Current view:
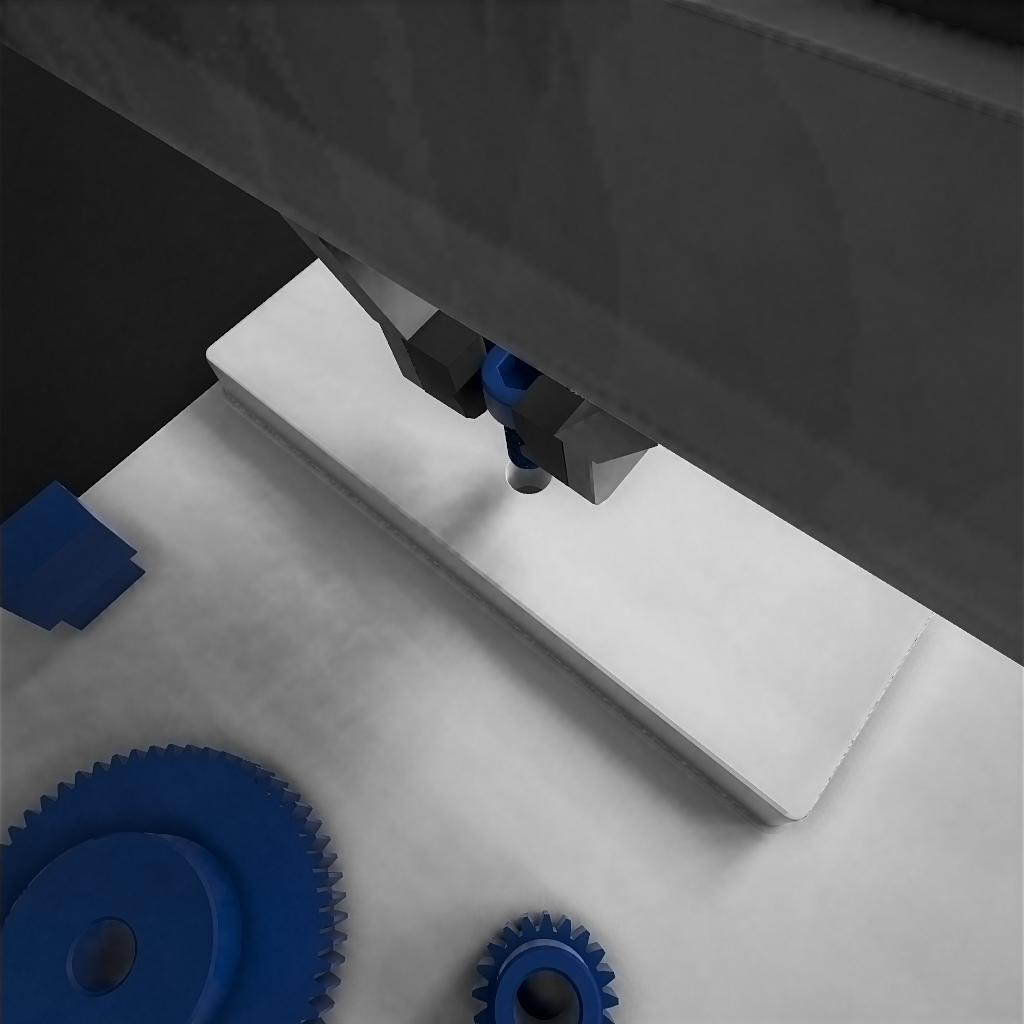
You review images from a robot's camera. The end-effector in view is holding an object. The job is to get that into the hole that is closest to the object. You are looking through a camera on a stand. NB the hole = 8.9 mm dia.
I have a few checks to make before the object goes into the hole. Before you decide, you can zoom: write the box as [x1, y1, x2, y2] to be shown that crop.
[470, 330, 660, 520]
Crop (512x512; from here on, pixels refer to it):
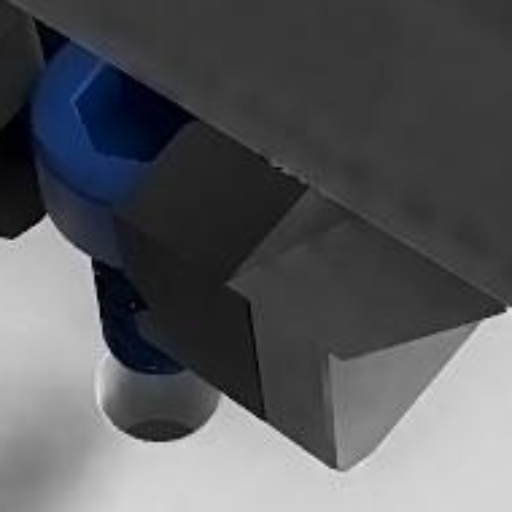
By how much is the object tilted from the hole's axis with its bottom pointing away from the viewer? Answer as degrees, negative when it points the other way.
4
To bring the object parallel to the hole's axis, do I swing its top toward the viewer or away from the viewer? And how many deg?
4° away
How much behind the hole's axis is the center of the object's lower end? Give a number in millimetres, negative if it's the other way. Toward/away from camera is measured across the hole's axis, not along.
-0.4
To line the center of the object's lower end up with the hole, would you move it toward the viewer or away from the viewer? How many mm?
0.4 mm away
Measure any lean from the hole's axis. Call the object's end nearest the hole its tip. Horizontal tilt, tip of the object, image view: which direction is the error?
Right
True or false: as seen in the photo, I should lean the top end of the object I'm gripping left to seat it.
False
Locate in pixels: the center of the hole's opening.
[158, 386]
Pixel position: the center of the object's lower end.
[161, 327]
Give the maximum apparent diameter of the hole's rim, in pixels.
121
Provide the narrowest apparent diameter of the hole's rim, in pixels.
105
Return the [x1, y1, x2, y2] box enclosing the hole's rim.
[98, 333, 218, 439]
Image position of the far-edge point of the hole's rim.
[158, 333]
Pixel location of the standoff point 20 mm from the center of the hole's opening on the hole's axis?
[158, 239]
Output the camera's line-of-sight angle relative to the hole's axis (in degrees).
28
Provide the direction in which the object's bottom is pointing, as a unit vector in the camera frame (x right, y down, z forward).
[0.07, 0.37, 0.93]
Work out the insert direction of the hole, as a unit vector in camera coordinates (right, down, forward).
[0.02, 0.43, 0.90]
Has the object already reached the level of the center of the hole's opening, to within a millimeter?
no
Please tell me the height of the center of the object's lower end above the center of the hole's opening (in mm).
9.3
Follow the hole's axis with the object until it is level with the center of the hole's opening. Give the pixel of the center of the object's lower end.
[161, 390]
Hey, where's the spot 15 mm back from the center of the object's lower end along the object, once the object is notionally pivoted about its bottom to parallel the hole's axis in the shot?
[161, 207]
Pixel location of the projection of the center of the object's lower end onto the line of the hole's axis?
[158, 322]
